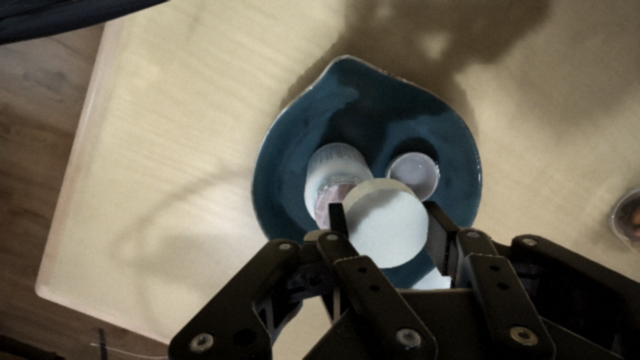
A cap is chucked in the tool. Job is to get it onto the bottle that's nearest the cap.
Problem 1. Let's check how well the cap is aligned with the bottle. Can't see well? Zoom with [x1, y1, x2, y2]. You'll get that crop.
[250, 90, 460, 300]
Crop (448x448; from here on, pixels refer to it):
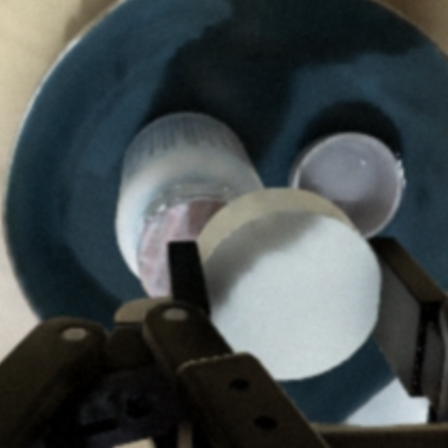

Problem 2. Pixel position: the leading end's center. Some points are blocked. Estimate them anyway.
[276, 269]

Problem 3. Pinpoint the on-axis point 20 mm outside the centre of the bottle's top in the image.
[206, 292]

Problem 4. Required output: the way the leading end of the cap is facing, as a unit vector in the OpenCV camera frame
[0.00, -0.30, 0.95]

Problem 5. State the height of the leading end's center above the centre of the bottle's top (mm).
19.1

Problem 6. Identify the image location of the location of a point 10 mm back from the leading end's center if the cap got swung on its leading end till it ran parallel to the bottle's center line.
[283, 287]

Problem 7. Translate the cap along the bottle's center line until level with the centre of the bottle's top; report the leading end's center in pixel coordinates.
[264, 240]

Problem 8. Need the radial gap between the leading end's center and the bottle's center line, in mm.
18.6
